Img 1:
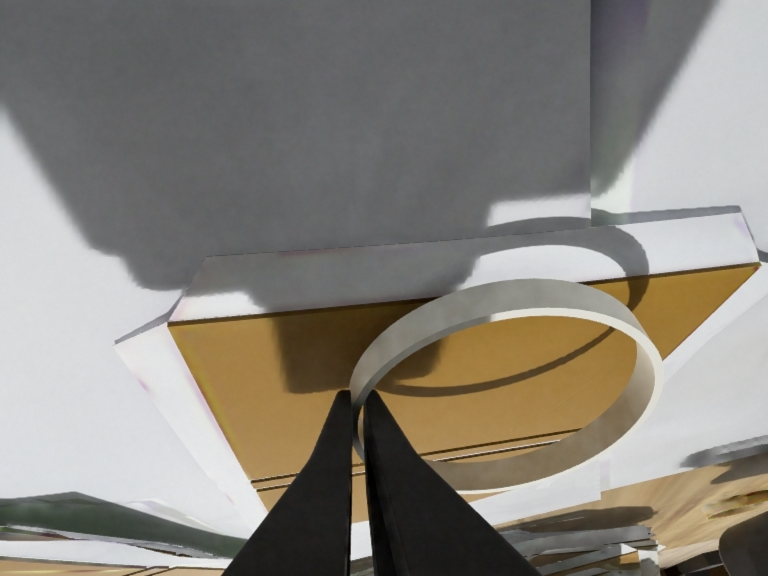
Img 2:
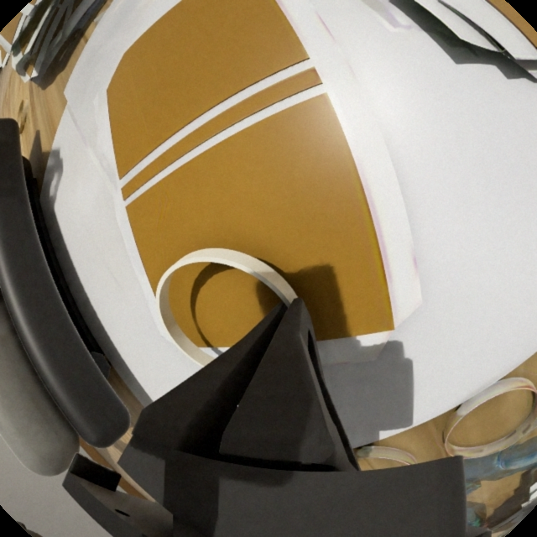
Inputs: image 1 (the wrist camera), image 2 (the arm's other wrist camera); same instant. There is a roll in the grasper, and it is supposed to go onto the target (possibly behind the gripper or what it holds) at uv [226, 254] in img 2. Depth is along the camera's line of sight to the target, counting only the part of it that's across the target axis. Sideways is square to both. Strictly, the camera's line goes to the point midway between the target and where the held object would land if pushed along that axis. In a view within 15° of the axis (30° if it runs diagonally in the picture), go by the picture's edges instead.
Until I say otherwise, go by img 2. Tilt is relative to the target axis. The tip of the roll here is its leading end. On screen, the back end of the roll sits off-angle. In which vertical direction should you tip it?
Up

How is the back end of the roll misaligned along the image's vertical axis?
Tilted down

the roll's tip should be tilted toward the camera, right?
yes

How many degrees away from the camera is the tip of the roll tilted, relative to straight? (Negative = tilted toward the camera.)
2°

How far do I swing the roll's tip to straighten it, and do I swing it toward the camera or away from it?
2°, toward the camera

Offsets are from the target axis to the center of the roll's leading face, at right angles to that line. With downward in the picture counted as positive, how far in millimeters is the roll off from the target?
+30 mm

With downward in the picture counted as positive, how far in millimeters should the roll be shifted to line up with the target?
-30 mm
